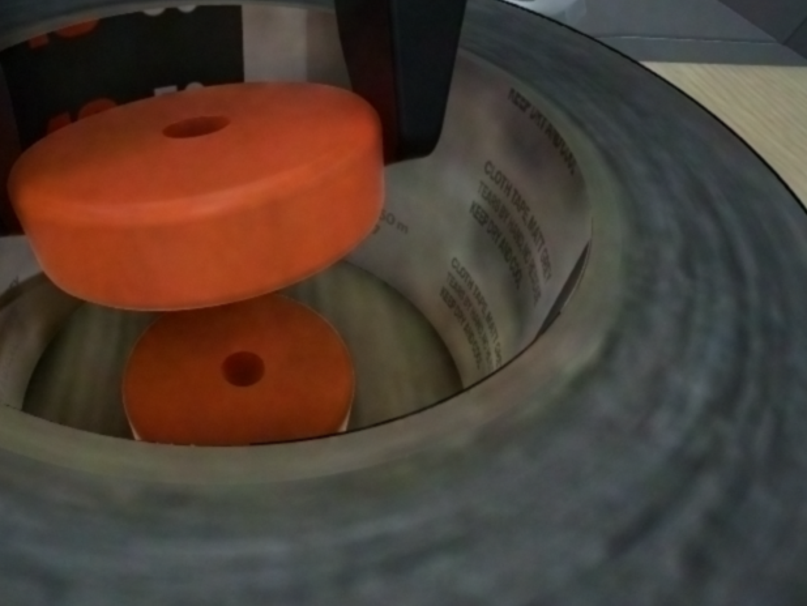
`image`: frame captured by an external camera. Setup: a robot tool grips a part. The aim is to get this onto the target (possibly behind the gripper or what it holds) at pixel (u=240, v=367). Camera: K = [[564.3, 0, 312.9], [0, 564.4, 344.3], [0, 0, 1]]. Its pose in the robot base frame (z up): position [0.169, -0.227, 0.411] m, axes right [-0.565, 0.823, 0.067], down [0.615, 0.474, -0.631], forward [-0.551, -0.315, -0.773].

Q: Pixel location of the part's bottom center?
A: [216, 220]
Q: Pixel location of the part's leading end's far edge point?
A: [219, 162]
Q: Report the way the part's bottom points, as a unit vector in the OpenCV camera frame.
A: [0.11, 0.78, 0.61]
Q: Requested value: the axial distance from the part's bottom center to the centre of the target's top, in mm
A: 32.5
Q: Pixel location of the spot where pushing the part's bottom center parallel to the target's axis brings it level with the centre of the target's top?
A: [230, 388]
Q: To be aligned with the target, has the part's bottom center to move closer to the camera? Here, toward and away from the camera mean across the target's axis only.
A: no
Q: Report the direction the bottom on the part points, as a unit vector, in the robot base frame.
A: [0.08, 0.27, -0.96]
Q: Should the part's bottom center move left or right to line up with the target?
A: right
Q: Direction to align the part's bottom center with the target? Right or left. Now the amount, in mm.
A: 1.8 mm right
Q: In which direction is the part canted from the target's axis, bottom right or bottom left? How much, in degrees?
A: 8° right
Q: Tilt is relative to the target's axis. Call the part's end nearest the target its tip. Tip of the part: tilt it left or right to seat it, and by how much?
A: Left by 8°
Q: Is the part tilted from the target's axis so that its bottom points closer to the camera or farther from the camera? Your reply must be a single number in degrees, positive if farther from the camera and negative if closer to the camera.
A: -14
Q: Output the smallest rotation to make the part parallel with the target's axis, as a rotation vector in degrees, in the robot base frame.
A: [-16, 5, 0]
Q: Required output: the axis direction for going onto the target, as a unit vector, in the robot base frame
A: [0.00, 0.00, -1.00]
